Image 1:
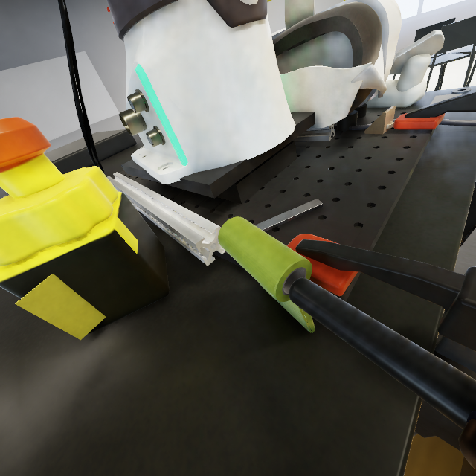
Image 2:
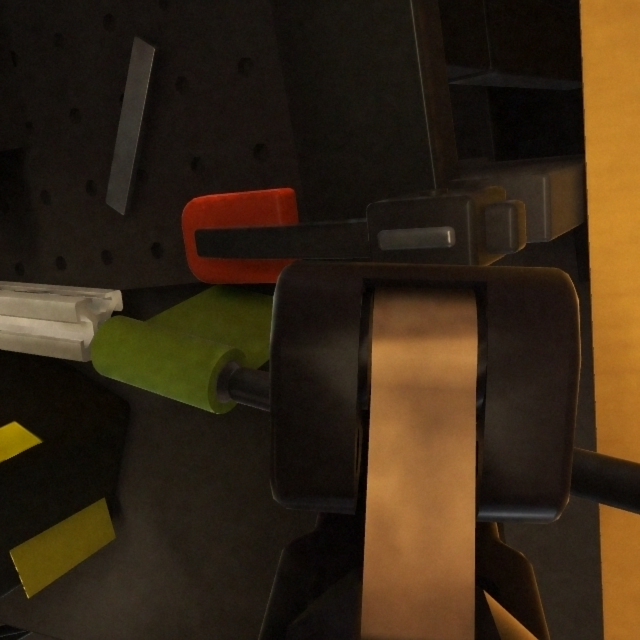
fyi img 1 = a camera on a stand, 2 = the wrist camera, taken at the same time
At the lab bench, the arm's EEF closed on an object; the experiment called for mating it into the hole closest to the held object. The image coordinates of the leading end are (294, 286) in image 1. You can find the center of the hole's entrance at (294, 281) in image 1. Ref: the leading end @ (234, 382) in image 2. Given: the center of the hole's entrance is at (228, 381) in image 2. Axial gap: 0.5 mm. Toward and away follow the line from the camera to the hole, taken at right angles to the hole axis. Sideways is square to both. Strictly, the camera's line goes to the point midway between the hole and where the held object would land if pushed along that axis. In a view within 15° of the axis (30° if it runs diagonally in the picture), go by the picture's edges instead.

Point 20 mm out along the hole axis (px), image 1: (343, 320)
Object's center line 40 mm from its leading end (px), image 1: (428, 376)
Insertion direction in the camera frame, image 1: [-0.54, -0.43, 0.73]
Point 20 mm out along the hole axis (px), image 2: (290, 400)
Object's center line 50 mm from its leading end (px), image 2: (395, 424)
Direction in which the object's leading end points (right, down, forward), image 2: [-0.83, -0.16, 0.53]
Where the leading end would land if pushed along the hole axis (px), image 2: (232, 382)
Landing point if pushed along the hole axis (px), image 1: (293, 285)
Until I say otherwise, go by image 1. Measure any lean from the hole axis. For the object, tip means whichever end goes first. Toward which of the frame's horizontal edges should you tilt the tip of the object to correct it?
Toward the top edge
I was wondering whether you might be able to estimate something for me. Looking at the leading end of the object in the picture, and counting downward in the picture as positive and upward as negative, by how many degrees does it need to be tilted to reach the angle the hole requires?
-5°
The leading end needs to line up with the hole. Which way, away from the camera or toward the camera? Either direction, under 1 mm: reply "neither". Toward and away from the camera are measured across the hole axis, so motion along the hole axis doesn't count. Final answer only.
Toward
